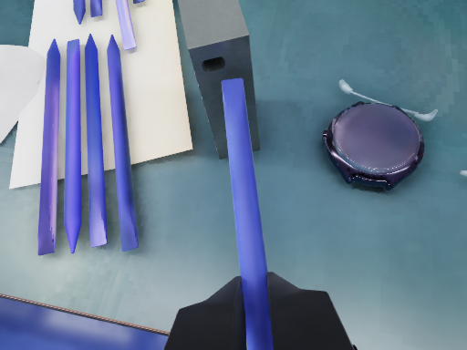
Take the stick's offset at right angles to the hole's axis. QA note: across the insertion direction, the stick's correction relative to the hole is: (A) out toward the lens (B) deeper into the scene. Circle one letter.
A

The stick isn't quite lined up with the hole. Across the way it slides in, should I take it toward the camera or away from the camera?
toward

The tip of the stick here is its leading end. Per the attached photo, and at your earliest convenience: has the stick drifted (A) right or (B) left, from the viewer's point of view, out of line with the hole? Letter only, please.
A

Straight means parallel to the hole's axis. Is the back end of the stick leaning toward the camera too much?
No

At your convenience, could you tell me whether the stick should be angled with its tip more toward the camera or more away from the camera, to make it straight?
Away

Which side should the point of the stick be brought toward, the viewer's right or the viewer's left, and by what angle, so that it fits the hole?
The viewer's left, 7°
